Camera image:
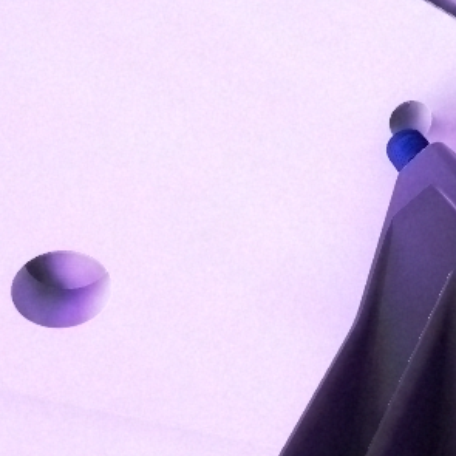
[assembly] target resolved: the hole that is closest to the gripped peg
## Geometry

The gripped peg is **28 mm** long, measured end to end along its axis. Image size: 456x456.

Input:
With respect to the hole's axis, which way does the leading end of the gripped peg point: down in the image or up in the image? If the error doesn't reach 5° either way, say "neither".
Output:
neither

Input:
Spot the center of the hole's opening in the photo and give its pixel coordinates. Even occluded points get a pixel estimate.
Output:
(410,121)

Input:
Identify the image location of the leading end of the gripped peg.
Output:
(405,146)

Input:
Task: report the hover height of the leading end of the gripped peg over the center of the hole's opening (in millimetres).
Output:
11 mm

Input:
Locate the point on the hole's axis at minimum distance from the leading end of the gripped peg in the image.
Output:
(428,142)
